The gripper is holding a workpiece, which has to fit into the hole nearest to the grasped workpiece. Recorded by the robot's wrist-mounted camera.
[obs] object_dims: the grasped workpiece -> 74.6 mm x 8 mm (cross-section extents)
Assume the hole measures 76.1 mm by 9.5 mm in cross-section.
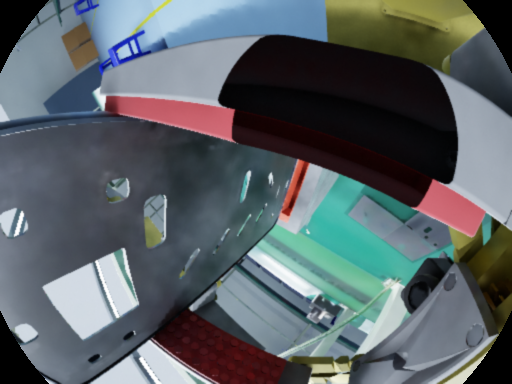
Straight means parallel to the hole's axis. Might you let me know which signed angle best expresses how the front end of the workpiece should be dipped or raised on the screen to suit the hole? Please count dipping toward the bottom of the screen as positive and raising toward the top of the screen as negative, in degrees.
+3°

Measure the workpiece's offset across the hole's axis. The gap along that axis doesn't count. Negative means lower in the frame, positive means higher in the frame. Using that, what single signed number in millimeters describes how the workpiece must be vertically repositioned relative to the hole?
-3 mm

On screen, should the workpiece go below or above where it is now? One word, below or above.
below

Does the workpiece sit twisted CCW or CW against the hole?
It sits twisted 2° CCW.

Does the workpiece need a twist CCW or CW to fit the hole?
It needs a 2° twist CW.

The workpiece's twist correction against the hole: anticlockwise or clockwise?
The twist correction is clockwise.

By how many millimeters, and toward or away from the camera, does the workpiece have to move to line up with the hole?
4 mm away from the camera.

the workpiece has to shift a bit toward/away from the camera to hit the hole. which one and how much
away, 4 mm

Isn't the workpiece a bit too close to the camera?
Yes

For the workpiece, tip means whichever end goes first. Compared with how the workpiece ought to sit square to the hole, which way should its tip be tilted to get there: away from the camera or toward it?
Toward it

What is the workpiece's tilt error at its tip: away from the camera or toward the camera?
The tip is off by 3° away from the camera.

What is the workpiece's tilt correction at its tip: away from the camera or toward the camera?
The tip needs 3° toward the camera.
